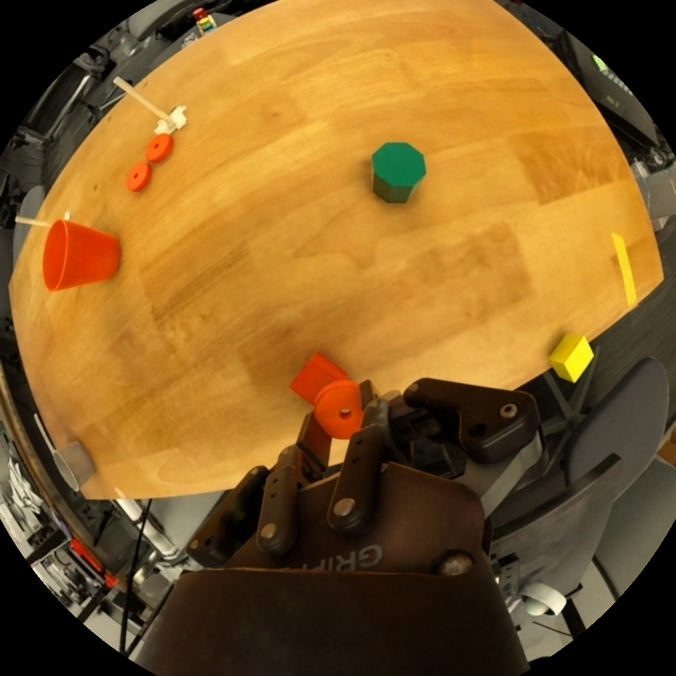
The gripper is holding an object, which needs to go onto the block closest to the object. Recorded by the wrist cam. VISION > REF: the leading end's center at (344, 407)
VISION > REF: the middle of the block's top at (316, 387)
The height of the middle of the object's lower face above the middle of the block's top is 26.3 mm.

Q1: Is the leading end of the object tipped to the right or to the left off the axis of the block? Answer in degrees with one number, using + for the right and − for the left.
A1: -4
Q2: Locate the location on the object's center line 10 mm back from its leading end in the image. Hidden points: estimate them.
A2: (344, 414)
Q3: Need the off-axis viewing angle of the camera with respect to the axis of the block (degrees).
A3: 23
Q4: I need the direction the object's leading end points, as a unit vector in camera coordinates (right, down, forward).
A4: [0.03, -0.18, 0.98]
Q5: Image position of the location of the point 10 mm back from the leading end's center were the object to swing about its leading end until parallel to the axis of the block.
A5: (343, 414)
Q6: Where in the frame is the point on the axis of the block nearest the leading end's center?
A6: (309, 401)
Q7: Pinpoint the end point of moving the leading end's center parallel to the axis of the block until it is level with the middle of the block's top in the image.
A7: (347, 392)
